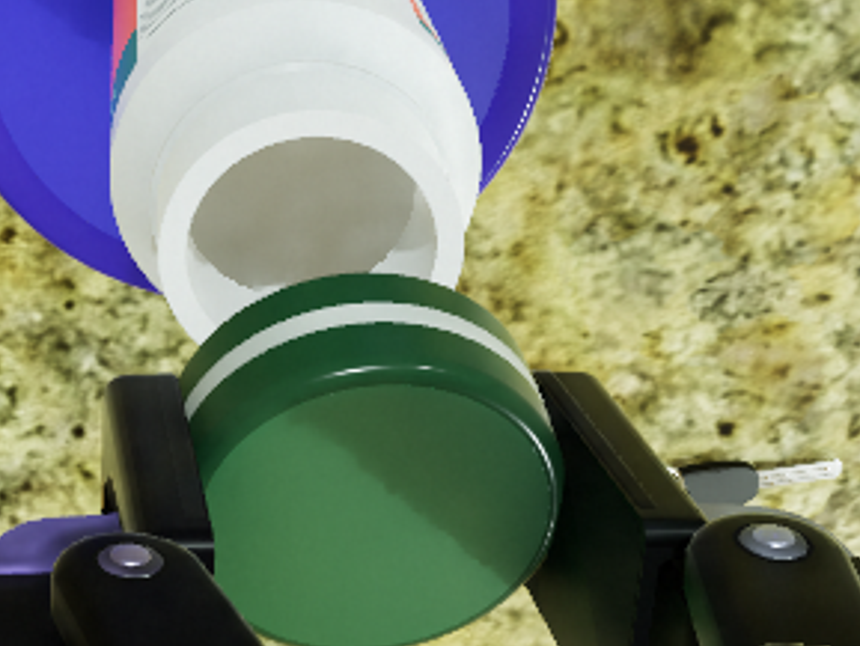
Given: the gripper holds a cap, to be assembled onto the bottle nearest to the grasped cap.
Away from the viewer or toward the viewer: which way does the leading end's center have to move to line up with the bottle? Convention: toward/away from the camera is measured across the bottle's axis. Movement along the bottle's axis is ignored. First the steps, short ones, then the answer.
Leading end at [349, 424], bottle at [311, 252]
Gap along the axis ≈ 36.1 mm
Pushed straight on, it lands at [314, 264]
Its miss has a component of 12.1 px away from the viewer
Scale that way ≈ 7.17 px/mm
Offset = 12.1 / 7.17 = 1.7 mm
Final answer: Toward
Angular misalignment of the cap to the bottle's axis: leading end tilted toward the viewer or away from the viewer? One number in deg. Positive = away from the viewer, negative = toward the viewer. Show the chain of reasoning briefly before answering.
If it were straight, the cap would be seen about 34° from end-on
It's seen about 41° from end-on
Its tail end leans 41 - 34 = 7° away from the viewer, so its leading end points toward the viewer
Final answer: -7
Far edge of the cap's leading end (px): [377, 554]
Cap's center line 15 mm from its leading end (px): [372, 523]
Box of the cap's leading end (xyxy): [167, 272, 533, 558]
